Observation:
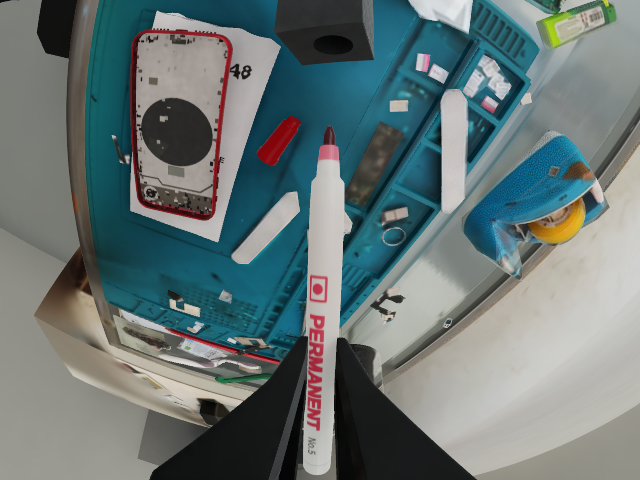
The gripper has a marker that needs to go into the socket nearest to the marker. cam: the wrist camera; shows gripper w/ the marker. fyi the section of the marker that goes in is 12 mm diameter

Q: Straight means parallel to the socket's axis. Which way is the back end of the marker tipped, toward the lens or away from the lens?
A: Toward the lens
